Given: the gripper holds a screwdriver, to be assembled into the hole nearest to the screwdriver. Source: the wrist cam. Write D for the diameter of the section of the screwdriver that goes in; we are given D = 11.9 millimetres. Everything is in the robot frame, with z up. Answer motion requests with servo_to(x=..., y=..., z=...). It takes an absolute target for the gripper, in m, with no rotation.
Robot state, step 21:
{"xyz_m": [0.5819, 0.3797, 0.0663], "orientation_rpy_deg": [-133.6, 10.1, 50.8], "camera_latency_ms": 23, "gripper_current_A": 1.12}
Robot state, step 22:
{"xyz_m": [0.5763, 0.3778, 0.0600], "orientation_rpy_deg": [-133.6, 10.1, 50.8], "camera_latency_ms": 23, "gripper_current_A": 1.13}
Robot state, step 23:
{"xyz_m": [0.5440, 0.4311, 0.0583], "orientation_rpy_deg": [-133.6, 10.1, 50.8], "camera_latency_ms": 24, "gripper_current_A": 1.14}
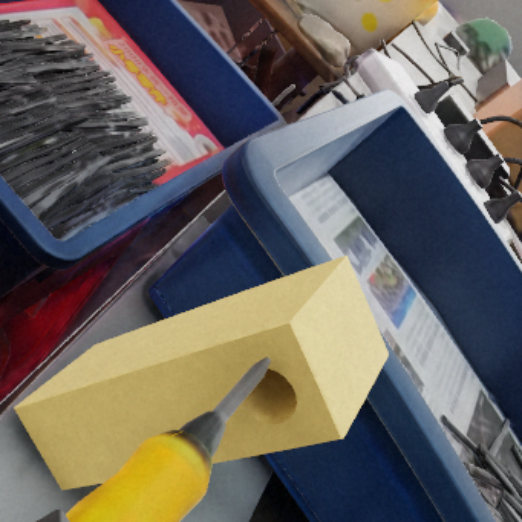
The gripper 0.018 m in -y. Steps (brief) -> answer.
Now at [0.5440, 0.4311, 0.0583]
Move by [0.0000, -0.0180, 0.0000]
x: 0.5440 + 0.0000 = 0.5440
y: 0.4311 - 0.0180 = 0.4131
z: 0.0583 + 0.0000 = 0.0583
=> servo_to(x=0.5440, y=0.4131, z=0.0583)

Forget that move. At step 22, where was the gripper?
[0.5763, 0.3778, 0.0600]
